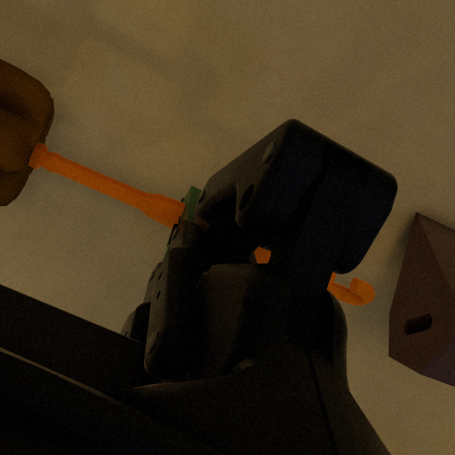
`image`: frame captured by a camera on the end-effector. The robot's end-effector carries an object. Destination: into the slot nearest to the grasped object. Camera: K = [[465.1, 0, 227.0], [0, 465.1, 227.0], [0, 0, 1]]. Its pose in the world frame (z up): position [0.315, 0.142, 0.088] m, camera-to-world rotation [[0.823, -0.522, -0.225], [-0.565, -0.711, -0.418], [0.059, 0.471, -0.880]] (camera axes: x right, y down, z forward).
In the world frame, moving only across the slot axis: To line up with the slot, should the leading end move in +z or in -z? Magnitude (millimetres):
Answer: +z, 2.6 mm
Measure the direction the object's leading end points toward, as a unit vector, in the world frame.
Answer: [0.46, -0.89, -0.01]
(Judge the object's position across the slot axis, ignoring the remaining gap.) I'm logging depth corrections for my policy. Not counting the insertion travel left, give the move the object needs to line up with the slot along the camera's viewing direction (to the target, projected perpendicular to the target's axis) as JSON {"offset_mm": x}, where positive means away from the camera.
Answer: {"offset_mm": -1.5}
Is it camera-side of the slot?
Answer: No.
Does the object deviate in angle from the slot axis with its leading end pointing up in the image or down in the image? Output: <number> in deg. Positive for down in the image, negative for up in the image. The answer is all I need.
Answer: 1
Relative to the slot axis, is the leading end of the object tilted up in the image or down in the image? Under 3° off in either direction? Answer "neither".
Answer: neither
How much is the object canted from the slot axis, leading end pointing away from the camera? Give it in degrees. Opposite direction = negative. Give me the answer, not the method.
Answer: 1
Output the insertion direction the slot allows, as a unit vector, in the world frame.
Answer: [0.48, -0.87, 0.00]
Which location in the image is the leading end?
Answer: [370, 299]
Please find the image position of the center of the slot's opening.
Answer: [417, 324]
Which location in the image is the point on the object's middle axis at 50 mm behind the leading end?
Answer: [276, 258]
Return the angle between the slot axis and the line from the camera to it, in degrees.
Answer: 51°
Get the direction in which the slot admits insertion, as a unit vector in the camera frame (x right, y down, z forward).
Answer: [0.89, 0.37, 0.26]
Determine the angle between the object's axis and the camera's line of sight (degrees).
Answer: 55°
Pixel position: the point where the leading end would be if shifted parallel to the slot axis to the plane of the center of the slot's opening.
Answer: [417, 318]
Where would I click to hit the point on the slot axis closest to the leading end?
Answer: [370, 305]
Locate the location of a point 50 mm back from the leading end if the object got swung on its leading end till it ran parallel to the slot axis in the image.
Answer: [274, 260]
